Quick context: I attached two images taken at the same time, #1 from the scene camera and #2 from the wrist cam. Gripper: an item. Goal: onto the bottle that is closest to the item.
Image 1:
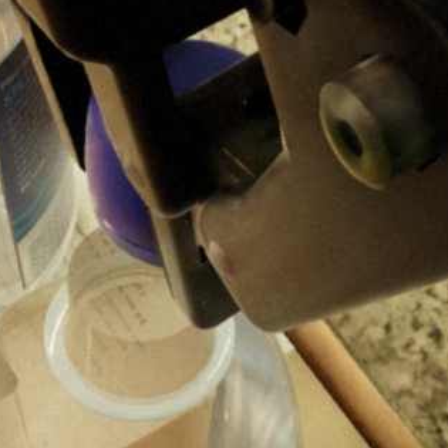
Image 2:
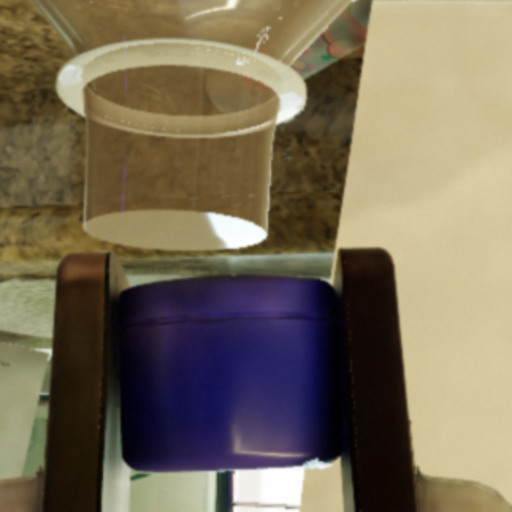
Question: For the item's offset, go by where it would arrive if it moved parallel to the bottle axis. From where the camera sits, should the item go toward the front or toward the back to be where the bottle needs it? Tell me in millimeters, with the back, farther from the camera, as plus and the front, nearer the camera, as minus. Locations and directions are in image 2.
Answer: -11.3 mm
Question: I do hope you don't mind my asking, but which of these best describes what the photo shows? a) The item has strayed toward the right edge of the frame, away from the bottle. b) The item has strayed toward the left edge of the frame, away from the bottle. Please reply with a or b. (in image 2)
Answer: a
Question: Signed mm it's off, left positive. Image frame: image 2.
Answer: -6.9 mm
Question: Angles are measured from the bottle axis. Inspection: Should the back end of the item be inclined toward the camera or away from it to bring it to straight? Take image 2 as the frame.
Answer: The back end should be inclined 2° toward the camera.
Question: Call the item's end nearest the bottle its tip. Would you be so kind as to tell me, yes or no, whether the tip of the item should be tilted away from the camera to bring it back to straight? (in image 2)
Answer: Yes
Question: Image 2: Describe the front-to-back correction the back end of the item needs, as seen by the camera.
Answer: Leaning toward the camera
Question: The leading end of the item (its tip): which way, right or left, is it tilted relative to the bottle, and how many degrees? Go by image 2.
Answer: Left, 4°
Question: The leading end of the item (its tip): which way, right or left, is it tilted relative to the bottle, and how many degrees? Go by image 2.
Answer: Left, 4°
